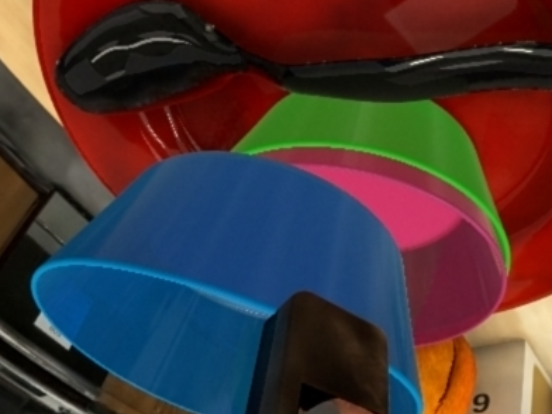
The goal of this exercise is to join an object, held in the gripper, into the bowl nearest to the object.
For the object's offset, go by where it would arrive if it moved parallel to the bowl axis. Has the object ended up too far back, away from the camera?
No

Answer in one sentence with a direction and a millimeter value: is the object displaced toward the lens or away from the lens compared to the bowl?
It is displaced 10.0 mm toward the lens.

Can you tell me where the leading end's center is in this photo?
(261, 249)

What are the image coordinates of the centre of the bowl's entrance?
(337, 279)

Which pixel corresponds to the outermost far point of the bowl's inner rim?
(310, 337)

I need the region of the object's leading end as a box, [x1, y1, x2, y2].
[134, 147, 400, 317]

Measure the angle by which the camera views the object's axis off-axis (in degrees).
58 degrees

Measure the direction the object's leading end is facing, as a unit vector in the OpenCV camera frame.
[0.26, -0.67, 0.69]

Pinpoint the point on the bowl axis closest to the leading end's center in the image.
(335, 287)

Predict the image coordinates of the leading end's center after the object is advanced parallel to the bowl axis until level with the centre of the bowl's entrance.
(264, 242)
